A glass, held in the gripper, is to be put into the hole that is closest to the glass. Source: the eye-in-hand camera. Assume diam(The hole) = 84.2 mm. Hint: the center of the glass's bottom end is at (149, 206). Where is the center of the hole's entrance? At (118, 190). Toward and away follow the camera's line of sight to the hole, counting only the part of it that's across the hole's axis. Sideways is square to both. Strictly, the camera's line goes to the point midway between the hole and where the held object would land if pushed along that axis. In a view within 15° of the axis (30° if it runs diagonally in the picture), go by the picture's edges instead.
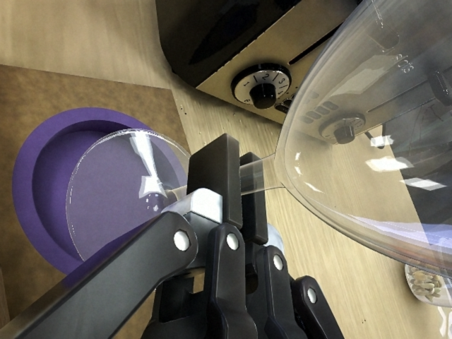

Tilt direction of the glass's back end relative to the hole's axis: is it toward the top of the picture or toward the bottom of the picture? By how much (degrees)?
7.4° down
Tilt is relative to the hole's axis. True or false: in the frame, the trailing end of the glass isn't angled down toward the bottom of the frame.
False
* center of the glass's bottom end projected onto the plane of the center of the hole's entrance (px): (129, 217)
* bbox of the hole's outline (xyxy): [32, 119, 182, 270]
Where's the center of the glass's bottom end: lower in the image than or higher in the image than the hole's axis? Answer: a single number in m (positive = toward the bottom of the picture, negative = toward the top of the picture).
0.015
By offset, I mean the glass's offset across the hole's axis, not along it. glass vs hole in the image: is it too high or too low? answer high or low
low
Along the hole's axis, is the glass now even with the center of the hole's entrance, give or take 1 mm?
no
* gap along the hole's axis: 0.020 m
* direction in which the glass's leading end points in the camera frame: [-0.69, 0.22, 0.69]
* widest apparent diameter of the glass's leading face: 164 px
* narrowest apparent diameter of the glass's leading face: 143 px
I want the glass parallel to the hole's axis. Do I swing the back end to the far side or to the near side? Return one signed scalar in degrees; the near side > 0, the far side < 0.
-4.7
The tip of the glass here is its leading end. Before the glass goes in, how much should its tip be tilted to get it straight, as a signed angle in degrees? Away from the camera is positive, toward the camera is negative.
-4.7°
